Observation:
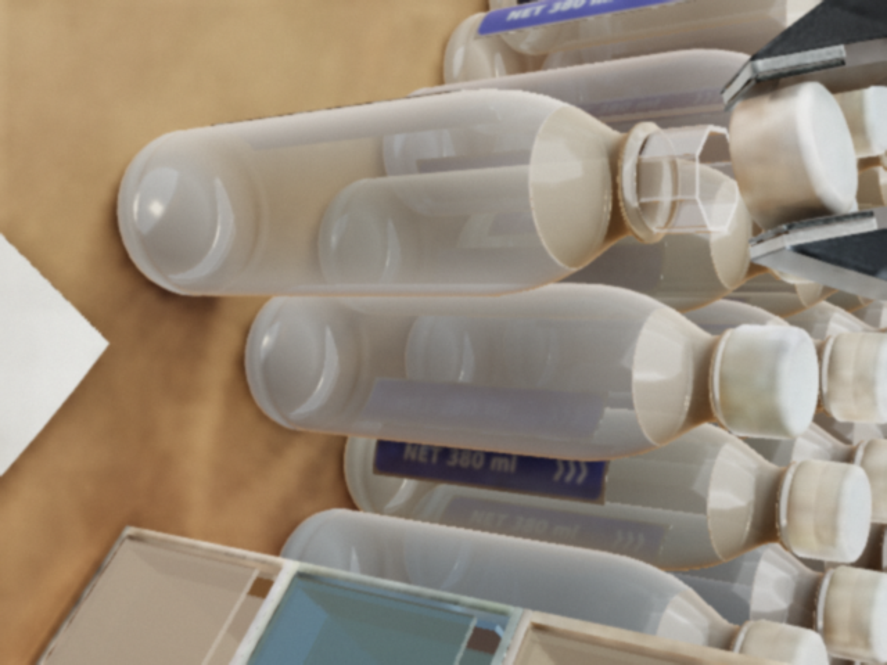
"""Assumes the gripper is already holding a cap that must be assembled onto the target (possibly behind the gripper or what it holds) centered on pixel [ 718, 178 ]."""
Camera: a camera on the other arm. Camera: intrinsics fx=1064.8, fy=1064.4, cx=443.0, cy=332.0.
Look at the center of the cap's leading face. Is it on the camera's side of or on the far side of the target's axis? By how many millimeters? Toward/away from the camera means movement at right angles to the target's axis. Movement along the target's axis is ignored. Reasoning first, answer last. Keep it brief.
Leading end at x=758, y=167, target at x=718, y=178
Gap along the axis ≈ 8.9 mm
Pushed straight on, it lands at x=723, y=170
Its miss has a component of 5.3 px away from the camera
Scale that way ≈ 1.64 px/mm
Offset = 5.3 / 1.64 = 3.2 mm
Final answer: 3.2 mm to the far side

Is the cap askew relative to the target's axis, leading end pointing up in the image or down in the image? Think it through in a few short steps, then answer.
Leading end at x=758, y=167
10 mm back along its center line: x=800, y=156
If it were straight, that would be at x=801, y=164
The difference has a component of 8.5 px up in the image
At about 4.38 px/mm, that's 8.5 / 4.38 = 1.9 mm
Its tail end leans asin(1.9 / 10) = 11° that way, so its leading end points down in the image
Final answer: Down

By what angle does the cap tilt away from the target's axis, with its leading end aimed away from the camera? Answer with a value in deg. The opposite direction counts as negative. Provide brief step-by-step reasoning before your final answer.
If it were straight, the cap would be seen about 70° from end-on
It's seen about 70° from end-on
Its tail end leans 70 - 70 = 0°
Final answer: 0
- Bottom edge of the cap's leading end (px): x=773, y=234
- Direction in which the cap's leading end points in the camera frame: [-0.77, 0.17, 0.62]
